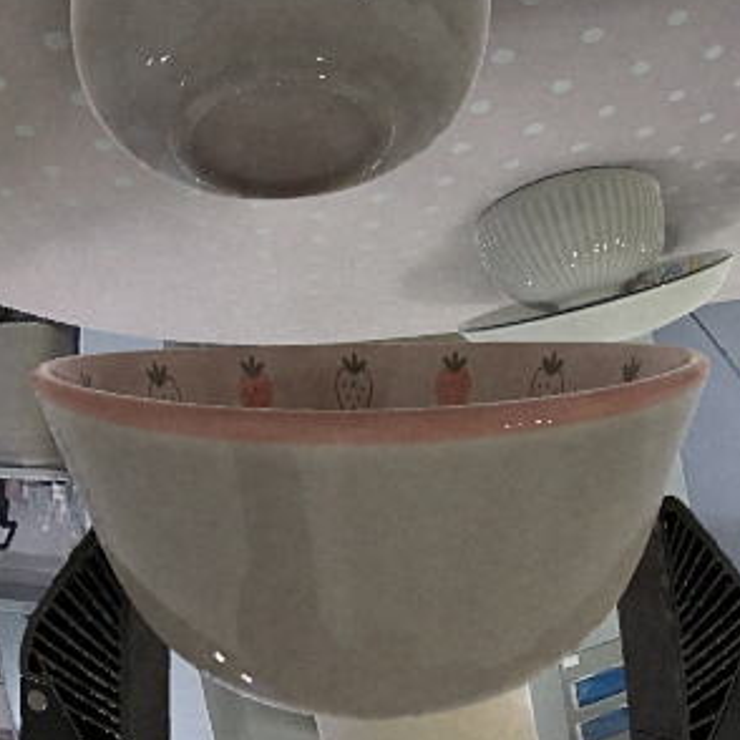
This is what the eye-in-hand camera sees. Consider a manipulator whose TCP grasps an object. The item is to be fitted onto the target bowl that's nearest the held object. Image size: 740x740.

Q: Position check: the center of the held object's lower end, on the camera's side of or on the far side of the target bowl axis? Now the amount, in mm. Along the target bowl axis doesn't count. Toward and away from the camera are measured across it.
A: 3.4 mm to the far side
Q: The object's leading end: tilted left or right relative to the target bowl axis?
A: right
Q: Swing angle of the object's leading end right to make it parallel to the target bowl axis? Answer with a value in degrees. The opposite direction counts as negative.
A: -5
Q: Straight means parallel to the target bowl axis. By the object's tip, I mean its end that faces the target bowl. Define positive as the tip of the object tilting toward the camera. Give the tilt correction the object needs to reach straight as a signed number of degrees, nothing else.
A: -16
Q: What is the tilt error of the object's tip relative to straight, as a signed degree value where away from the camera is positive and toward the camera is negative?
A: -16°
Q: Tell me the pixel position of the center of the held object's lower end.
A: [370, 358]
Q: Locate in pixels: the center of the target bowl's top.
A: [282, 147]
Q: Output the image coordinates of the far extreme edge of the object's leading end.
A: [360, 343]
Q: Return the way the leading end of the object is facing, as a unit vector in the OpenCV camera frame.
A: [-0.02, -0.99, 0.12]
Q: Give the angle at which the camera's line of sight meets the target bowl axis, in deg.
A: 56
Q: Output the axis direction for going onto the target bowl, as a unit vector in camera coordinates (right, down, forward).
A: [-0.15, -0.92, 0.37]
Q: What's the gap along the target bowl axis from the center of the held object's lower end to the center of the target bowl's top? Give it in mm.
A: 48.1 mm
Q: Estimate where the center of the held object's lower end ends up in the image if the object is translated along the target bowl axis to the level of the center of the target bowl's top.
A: [346, 150]
